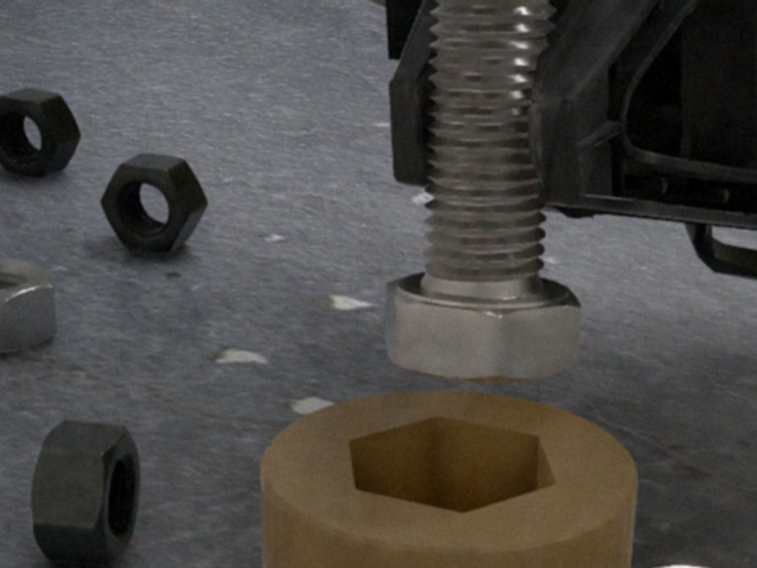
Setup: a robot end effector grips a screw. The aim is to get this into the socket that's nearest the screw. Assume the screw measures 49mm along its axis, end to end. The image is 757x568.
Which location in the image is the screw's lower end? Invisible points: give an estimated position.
[479, 360]
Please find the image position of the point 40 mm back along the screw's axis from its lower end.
[491, 50]
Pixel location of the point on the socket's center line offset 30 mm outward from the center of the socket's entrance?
[457, 254]
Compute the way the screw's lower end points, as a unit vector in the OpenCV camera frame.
[-0.05, 0.95, 0.31]
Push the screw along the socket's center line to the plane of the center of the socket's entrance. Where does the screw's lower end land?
[475, 474]
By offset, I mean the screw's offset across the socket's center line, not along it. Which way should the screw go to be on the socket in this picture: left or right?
left
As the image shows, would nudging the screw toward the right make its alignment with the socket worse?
Yes
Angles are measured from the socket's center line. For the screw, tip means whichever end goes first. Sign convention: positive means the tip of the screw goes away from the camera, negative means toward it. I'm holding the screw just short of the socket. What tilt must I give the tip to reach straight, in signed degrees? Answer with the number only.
8
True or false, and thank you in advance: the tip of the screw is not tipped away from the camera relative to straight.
True
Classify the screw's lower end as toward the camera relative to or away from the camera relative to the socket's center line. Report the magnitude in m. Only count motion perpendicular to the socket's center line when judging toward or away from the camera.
Toward, 0.0036 m
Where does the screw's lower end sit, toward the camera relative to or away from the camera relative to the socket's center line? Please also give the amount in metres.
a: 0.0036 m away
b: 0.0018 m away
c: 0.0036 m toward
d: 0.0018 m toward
c
